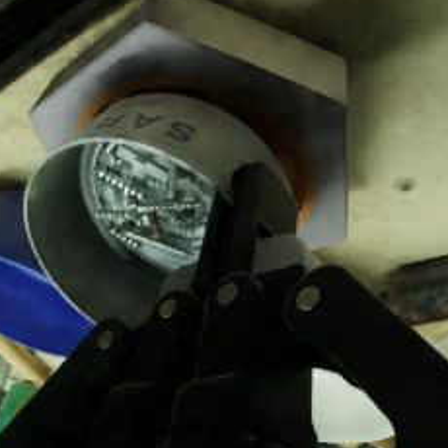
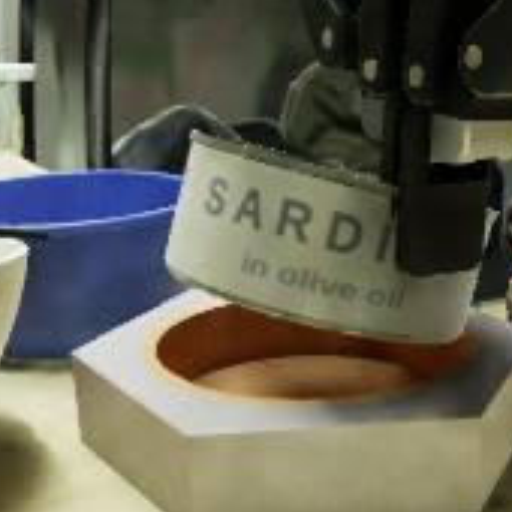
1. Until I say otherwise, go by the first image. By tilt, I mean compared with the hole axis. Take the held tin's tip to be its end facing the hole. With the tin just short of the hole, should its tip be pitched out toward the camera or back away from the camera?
Out toward the camera
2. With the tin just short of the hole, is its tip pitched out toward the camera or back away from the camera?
Back away from the camera
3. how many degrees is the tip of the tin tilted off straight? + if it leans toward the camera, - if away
-11°
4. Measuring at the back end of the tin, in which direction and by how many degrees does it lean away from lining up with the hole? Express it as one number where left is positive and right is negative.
+12°
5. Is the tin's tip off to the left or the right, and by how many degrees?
The right, 12°
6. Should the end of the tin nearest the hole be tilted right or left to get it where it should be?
left
